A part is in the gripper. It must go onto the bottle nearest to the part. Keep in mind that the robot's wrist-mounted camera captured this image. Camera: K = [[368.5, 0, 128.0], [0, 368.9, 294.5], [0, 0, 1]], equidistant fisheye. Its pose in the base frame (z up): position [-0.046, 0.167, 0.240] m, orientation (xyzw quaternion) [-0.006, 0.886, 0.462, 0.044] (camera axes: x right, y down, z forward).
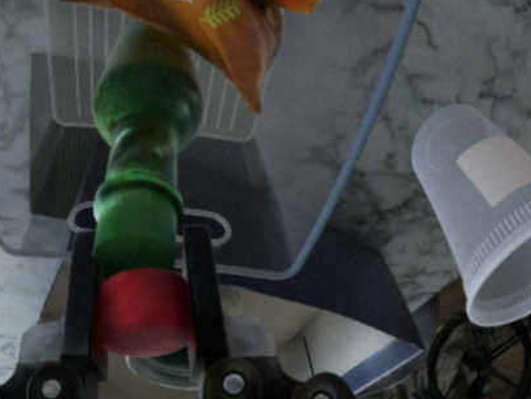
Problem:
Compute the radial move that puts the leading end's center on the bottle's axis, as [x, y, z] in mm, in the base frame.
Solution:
[3.0, -7.9, 0.0]
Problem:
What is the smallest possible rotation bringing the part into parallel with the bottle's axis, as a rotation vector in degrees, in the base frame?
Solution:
[5, 5, 0]
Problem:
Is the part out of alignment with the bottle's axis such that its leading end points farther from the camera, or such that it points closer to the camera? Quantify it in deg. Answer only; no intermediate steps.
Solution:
5 degrees closer
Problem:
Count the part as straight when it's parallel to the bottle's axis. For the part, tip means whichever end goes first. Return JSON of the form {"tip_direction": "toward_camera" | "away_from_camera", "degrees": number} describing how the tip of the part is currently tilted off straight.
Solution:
{"tip_direction": "toward_camera", "degrees": 5}
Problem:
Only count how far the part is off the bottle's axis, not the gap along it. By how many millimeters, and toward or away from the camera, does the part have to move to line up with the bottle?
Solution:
8 mm toward the camera.
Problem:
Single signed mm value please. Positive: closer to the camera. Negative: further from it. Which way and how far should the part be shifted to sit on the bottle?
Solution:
8
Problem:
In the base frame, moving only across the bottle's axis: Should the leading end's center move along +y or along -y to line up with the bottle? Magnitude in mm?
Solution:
8 mm -y
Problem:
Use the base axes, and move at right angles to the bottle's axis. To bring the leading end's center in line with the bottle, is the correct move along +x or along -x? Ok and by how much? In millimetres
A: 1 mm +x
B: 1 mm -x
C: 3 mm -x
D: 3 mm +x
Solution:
D
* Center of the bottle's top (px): (133, 263)
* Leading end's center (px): (144, 292)
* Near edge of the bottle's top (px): (135, 234)
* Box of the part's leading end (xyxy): [99, 267, 189, 313]
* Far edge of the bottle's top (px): (131, 287)
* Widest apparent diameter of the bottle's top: 83 px
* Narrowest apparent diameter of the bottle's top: 54 px
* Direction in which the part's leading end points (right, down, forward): [-0.01, -0.86, 0.50]
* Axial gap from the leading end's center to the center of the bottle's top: 3 mm
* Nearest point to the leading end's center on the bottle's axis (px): (132, 273)
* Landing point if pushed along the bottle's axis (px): (145, 282)
